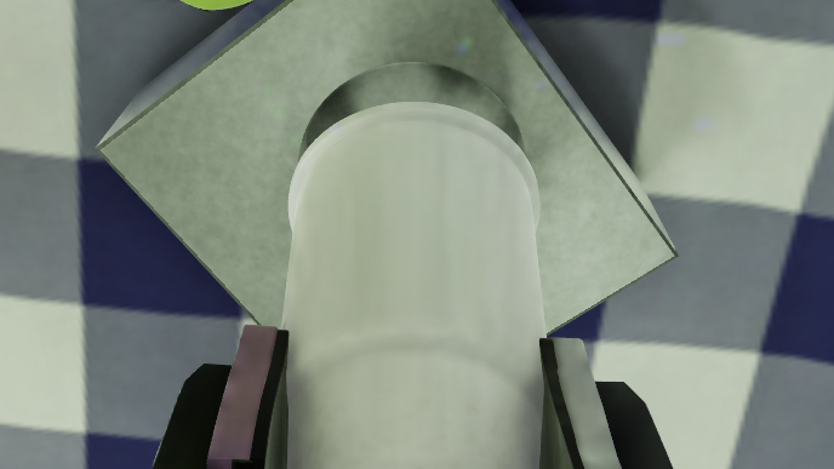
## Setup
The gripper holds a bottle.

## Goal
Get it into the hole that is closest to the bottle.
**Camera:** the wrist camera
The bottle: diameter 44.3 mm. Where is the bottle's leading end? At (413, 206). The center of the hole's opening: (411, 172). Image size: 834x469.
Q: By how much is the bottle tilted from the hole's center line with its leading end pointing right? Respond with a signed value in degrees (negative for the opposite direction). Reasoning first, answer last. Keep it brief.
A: Leading end at (413, 206)
50 mm back along its center line: (412, 427)
If it were straight, that would be at (415, 361)
The difference has a component of 3.5 px left
At about 7.34 px/mm, that's 3.5 / 7.34 = 0.5 mm
Its tail end leans asin(0.5 / 50) = 1° that way, so its leading end points right
Answer: +1
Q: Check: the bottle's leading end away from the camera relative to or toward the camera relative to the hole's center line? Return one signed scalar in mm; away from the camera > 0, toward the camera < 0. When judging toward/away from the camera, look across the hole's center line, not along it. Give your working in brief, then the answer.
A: Leading end at (413, 206), hole at (411, 172)
Gap along the axis ≈ 20.9 mm
Pushed straight in, it lands at (413, 162)
Its miss has a component of 10.2 px toward the camera
Scale that way ≈ 4.7 px/mm
Offset = 10.2 / 4.7 = 2.2 mm
Answer: -2.2
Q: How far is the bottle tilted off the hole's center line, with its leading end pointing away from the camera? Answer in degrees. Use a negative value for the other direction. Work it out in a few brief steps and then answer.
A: If it were straight, the bottle would be seen about 24° from end-on
It's seen about 38° from end-on
Its tail end leans 38 - 24 = 14° away from the camera, so its leading end points toward the camera
Answer: -14
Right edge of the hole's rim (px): (526, 171)
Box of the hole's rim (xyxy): [298, 62, 526, 272]
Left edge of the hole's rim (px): (297, 173)
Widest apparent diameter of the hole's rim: 229 px
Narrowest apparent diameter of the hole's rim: 210 px
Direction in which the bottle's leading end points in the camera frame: [0.03, -0.62, 0.79]
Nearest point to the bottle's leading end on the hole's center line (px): (412, 217)
